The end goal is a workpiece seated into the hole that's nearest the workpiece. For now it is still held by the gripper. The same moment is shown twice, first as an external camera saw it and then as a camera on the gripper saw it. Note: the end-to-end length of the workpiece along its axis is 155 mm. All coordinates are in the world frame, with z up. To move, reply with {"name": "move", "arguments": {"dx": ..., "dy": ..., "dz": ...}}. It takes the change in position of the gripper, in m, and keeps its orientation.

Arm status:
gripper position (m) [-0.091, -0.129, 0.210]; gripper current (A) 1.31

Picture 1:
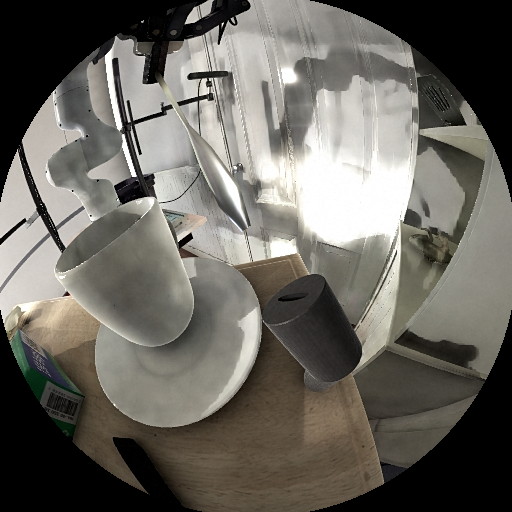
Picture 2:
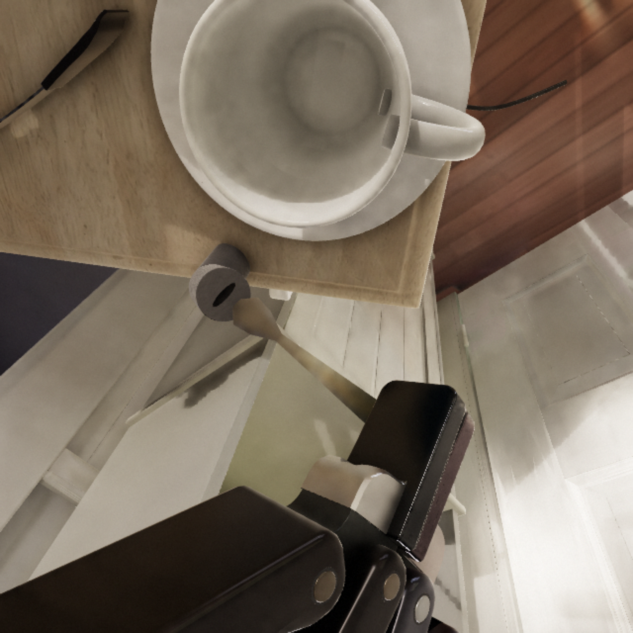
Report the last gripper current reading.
1.31 A
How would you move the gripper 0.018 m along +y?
{"name": "move", "arguments": {"dx": 0.000, "dy": 0.018, "dz": 0.000}}
